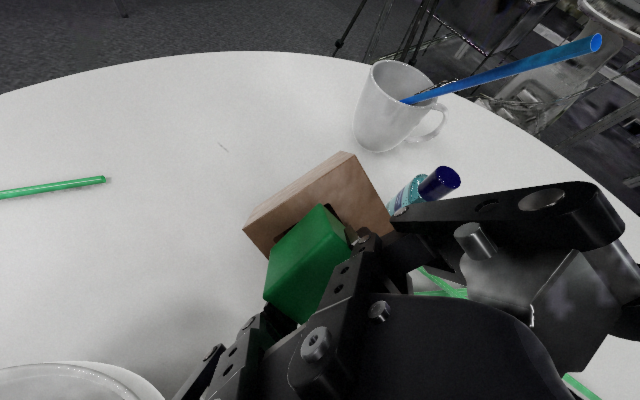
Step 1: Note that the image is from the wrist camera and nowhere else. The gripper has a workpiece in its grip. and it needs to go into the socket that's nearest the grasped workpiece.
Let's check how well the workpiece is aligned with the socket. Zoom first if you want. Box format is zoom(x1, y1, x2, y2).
zoom(200, 130, 380, 310)
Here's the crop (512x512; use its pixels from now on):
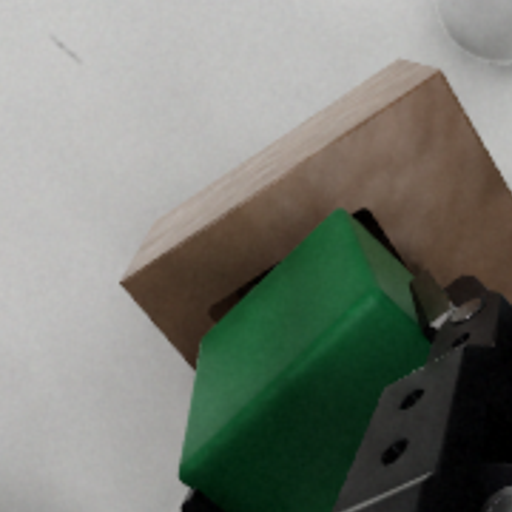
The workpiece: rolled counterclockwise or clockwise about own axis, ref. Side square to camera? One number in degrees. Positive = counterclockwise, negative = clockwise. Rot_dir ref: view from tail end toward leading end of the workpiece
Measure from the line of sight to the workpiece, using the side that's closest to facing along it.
31
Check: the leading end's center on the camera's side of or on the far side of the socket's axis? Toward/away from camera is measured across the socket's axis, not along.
Camera's side
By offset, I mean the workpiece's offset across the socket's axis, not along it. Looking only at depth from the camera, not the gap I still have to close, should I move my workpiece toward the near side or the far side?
Toward the far side.
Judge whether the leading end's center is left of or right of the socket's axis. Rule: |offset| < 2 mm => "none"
none
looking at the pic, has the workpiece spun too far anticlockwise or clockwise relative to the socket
anticlockwise
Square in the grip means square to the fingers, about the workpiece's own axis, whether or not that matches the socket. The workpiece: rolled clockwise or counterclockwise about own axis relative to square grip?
Counterclockwise
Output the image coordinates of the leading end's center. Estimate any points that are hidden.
[336, 332]
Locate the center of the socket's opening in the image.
[337, 329]
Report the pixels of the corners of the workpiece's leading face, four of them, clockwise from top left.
[198, 339], [339, 203], [466, 326], [334, 446]
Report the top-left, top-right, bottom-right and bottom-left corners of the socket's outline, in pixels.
[204, 310], [366, 204], [460, 346], [311, 440]
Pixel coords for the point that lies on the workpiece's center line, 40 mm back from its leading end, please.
[361, 431]
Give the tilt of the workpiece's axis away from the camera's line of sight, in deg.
30 degrees
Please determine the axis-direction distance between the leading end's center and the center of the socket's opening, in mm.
7.4 mm
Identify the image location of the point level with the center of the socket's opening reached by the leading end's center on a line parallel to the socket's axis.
[333, 319]
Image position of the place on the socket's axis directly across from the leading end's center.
[340, 342]
